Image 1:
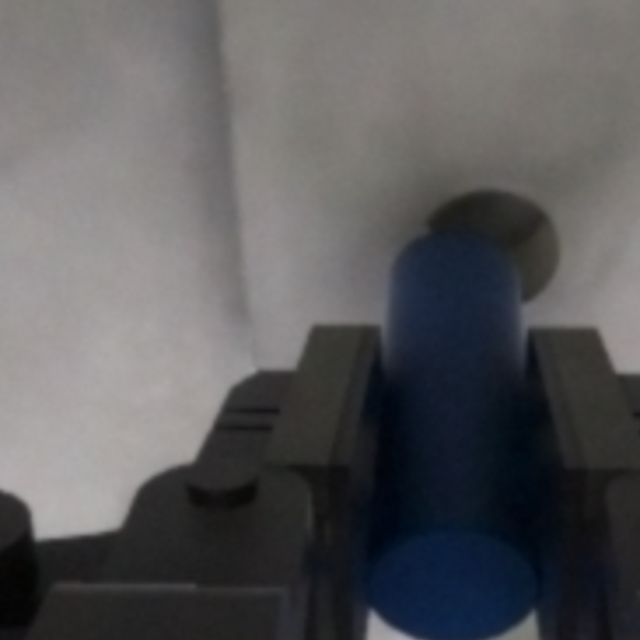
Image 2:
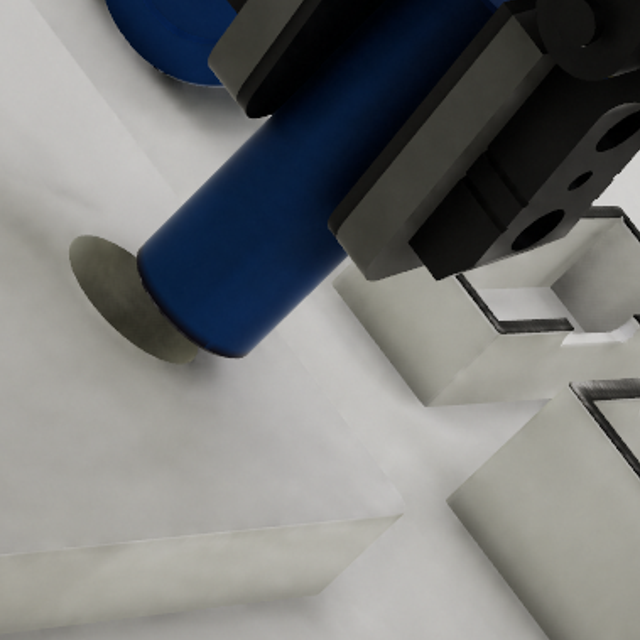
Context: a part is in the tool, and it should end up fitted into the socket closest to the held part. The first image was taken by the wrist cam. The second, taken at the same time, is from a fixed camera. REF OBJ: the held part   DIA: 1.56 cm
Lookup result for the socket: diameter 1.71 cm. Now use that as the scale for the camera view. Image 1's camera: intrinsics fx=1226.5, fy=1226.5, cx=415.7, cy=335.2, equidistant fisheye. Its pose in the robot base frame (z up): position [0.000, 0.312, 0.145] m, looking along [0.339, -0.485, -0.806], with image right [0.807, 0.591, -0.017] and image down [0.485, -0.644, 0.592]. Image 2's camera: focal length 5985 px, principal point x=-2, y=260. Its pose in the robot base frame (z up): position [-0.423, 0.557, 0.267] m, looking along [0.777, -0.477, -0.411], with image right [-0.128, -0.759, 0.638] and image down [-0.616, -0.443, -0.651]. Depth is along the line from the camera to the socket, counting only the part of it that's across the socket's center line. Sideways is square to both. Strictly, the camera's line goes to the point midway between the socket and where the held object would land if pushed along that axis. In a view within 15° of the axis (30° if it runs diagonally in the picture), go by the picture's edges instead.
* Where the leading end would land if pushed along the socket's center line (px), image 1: x=453, y=265
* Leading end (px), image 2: x=191, y=303
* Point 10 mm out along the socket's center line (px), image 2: x=197, y=235
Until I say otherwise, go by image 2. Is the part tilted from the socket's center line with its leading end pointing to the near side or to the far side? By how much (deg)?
1 deg to the far side
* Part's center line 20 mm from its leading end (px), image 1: x=453, y=387
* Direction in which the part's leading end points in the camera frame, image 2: [-0.63, 0.64, 0.43]
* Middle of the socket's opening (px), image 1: x=488, y=253
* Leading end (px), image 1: x=453, y=284
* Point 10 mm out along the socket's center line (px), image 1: x=491, y=300
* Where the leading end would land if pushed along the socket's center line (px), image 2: x=165, y=329
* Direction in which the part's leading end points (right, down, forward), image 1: [0.03, -0.58, 0.82]
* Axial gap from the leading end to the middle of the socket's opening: 4 mm
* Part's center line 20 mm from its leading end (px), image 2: x=319, y=176
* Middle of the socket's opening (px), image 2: x=134, y=298
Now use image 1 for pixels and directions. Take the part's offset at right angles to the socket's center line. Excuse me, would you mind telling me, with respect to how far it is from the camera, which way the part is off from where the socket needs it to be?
Too far from the camera
